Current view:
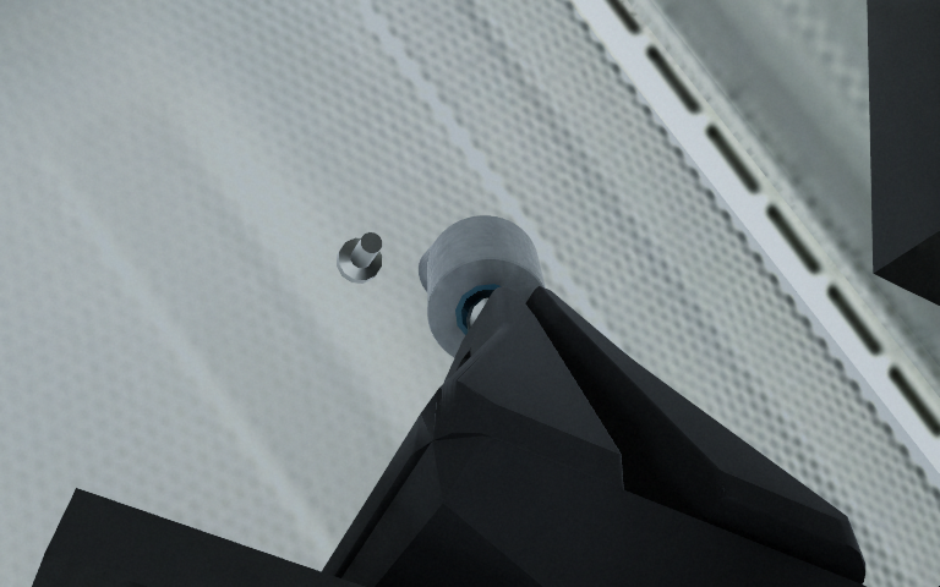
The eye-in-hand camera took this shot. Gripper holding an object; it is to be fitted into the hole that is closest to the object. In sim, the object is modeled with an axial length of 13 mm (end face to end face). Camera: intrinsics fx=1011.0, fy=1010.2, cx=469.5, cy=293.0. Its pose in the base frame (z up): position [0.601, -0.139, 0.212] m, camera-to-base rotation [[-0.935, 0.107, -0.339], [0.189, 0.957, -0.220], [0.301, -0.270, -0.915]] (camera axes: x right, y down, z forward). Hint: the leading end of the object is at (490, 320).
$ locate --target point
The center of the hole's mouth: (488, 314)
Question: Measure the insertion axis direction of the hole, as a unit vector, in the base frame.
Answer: [-0.32, -0.62, -0.72]
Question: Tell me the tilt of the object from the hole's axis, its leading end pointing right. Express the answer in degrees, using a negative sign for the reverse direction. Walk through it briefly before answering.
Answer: Leading end at (490, 320)
10 mm back along its center line: (505, 323)
If it were straight, that would be at (493, 347)
The difference has a component of 14.6 px right
At about 5.74 px/mm, that's 14.6 / 5.74 = 2.5 mm
Its rear end leans asin(2.5 / 10) = 14° that way, so its leading end points left
Answer: -14
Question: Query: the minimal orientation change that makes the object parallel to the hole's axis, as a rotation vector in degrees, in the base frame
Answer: [-23, 13, -1]
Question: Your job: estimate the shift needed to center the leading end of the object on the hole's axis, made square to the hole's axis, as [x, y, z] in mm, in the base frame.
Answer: [0.2, -0.2, 0.1]
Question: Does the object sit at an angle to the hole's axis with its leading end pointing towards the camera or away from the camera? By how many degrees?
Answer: Away, 23 degrees
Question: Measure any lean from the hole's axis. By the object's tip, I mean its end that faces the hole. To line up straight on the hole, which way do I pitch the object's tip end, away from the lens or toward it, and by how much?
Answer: Toward the lens, 23°
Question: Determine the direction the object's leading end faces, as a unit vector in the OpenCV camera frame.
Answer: [-0.24, -0.02, 0.97]
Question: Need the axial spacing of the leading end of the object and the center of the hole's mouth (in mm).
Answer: 2.3 mm
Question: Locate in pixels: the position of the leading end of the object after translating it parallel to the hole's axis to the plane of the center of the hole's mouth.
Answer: (489, 315)
